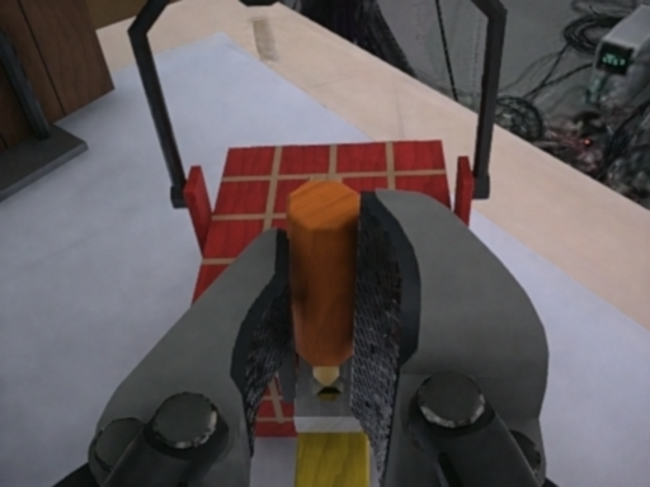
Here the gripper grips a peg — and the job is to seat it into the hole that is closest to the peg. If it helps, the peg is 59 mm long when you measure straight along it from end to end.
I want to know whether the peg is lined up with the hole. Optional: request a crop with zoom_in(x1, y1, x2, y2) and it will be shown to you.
zoom_in(240, 270, 440, 470)
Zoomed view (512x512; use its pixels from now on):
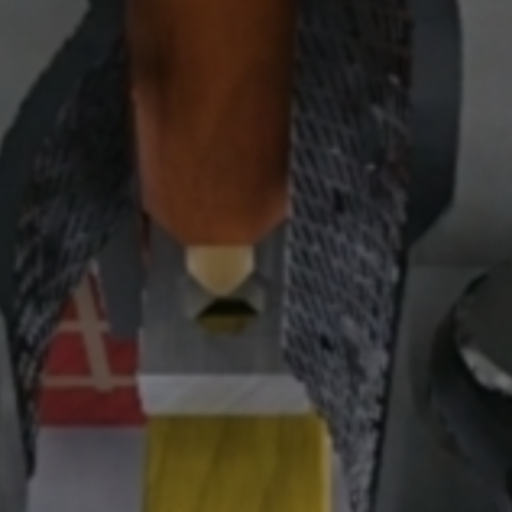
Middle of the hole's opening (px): (224, 296)
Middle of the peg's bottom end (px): (220, 280)
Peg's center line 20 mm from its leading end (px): (218, 156)
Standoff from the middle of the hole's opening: 6.8 mm
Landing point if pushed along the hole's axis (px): (225, 320)
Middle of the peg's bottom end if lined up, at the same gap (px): (219, 255)
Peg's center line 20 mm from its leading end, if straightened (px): (204, 146)
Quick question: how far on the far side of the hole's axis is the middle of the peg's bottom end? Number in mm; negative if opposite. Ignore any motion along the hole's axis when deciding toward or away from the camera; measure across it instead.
-2.8
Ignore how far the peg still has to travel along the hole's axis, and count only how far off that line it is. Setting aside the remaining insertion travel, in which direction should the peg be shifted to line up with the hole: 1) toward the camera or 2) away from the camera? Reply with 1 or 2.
2
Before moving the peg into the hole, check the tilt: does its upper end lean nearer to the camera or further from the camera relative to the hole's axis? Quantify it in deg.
3° nearer
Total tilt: 5°
